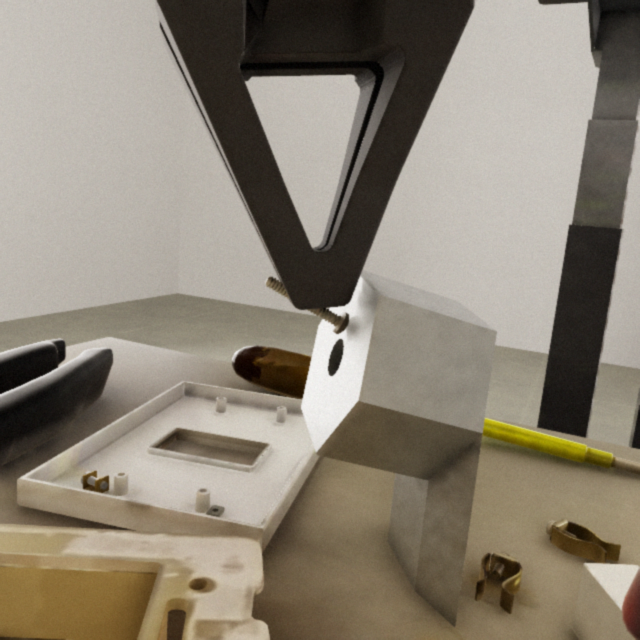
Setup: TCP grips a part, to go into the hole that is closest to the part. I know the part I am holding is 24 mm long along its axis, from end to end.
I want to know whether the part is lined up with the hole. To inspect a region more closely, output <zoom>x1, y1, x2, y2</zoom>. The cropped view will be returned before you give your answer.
<zoom>220, 200, 430, 410</zoom>
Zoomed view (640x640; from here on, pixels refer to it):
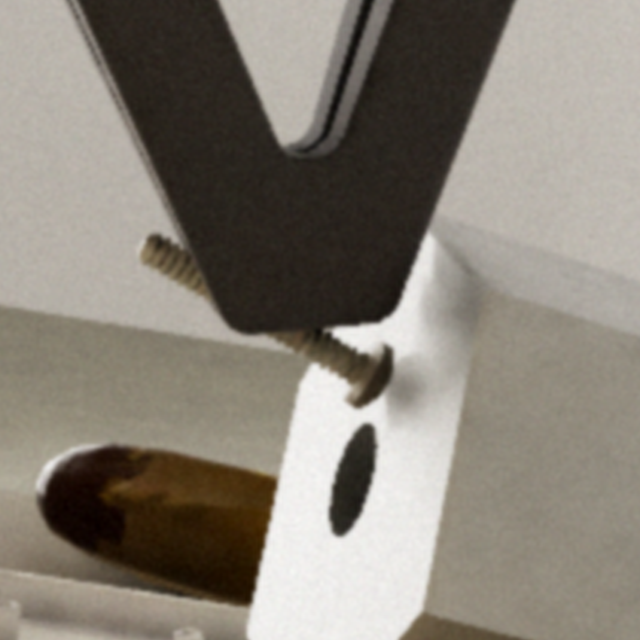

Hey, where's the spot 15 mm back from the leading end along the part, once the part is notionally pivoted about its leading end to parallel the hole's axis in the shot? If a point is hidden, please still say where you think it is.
(220, 335)

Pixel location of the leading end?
(381, 382)

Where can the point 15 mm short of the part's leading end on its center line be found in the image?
(235, 298)

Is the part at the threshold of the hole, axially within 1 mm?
yes

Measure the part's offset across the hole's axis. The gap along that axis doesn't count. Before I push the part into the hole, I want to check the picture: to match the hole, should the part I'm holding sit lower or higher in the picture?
lower

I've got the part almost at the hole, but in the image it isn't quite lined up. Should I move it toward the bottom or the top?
bottom

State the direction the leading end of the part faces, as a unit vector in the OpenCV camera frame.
[0.83, 0.48, 0.27]

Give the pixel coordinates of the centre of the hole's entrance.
(352, 480)

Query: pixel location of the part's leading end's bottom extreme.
(363, 414)

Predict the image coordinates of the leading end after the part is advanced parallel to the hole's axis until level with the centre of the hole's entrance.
(390, 385)

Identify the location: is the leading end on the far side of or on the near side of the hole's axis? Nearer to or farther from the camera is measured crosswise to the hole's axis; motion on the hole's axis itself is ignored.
near side

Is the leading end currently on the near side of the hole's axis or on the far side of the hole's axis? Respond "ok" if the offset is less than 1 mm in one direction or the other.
near side
